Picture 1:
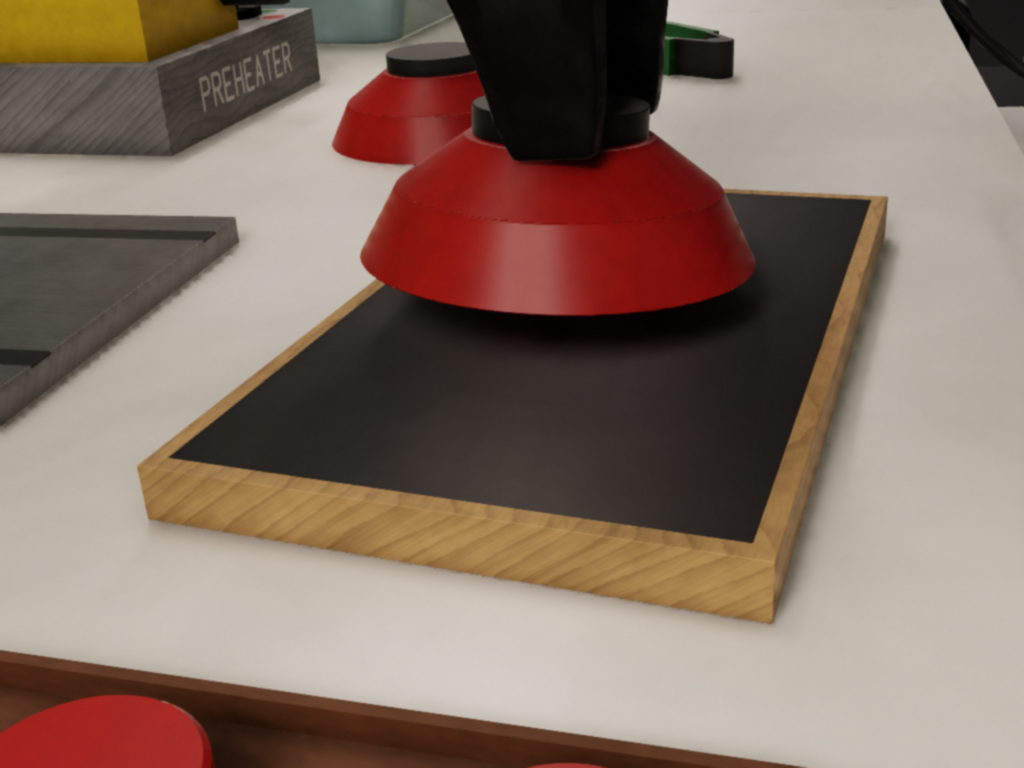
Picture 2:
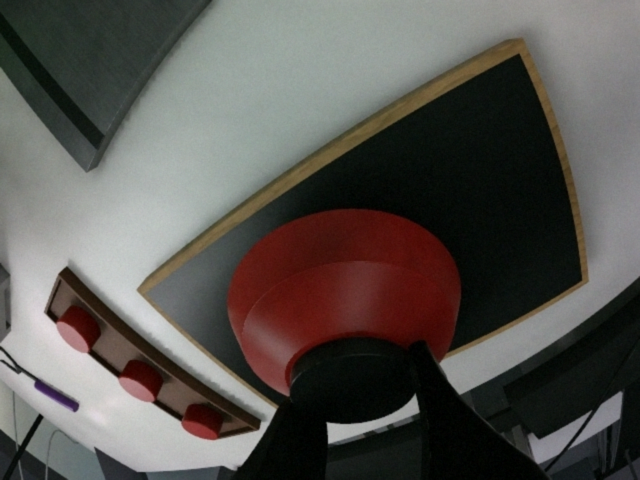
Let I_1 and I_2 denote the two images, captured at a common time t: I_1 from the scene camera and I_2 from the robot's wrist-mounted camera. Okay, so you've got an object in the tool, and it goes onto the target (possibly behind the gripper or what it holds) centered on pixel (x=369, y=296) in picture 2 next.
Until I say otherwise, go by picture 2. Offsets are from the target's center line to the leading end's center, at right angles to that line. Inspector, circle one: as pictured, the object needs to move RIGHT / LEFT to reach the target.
Right

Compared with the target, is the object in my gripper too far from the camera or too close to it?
It's too close to the camera.

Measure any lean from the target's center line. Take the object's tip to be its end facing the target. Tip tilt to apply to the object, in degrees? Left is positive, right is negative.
-5°

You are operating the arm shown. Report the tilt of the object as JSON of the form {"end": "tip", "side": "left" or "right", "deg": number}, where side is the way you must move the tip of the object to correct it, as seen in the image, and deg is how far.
{"end": "tip", "side": "right", "deg": 5}

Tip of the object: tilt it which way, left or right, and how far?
5° to the right
